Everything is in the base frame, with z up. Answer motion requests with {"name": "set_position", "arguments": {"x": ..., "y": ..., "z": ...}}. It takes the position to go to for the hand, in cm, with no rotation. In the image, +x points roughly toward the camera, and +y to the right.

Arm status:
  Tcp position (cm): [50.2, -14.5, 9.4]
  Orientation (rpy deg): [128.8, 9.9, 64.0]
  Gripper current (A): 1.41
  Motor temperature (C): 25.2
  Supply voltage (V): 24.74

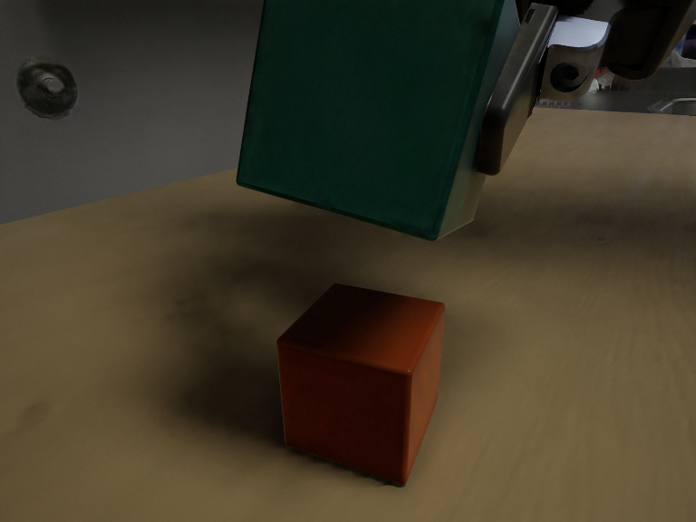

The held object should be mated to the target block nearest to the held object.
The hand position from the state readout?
[50.2, -14.5, 9.4]
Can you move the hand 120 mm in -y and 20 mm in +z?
{"name": "set_position", "arguments": {"x": 50.2, "y": -26.5, "z": 11.4}}
